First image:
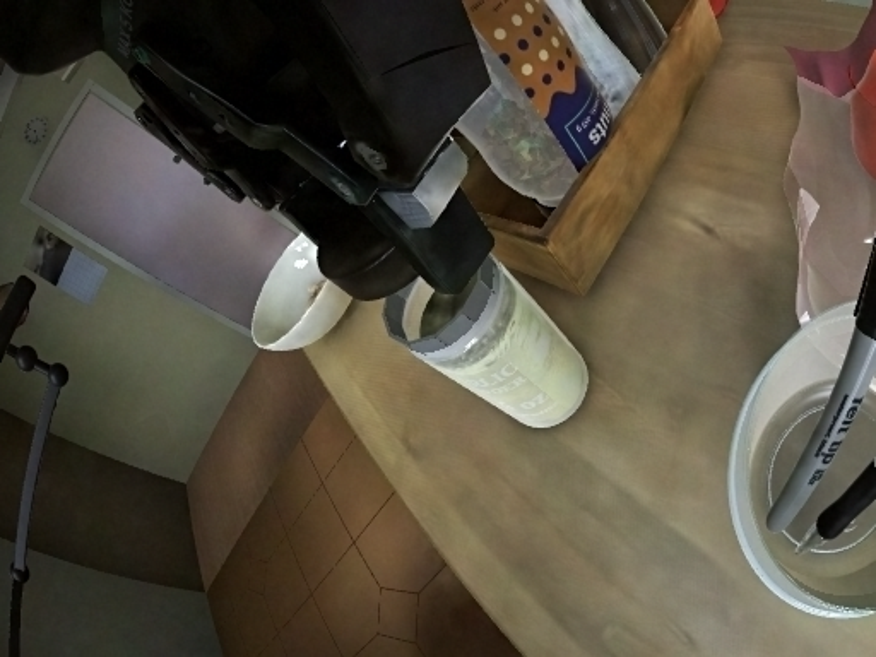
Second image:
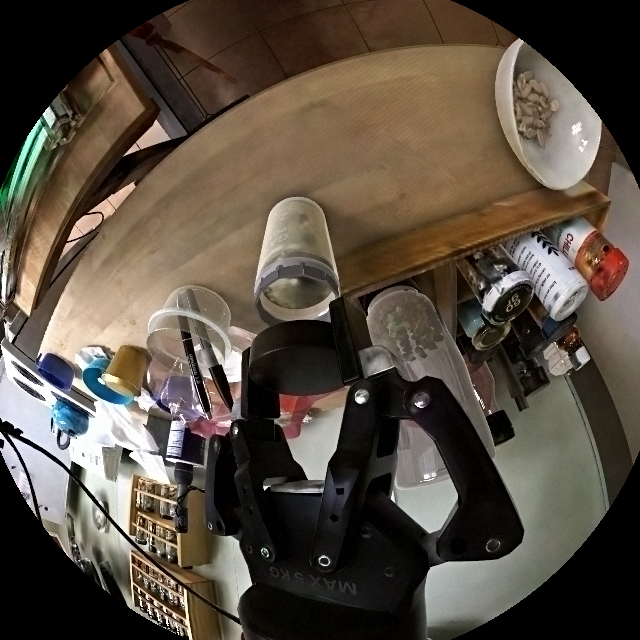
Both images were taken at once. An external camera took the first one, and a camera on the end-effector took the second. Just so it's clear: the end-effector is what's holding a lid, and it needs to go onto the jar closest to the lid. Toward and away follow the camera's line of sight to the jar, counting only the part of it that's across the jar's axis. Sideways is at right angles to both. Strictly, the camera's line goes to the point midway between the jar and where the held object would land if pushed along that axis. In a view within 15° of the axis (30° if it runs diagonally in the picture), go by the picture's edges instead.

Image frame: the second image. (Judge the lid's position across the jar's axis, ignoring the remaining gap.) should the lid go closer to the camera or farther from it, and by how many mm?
closer to the camera, 7.2 mm
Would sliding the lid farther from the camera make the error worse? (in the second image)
Yes
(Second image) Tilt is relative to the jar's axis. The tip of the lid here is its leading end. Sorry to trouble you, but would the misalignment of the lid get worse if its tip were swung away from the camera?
No
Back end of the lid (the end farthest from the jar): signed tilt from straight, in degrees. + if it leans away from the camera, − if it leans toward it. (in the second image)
3.0°
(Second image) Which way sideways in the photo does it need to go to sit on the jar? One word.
left
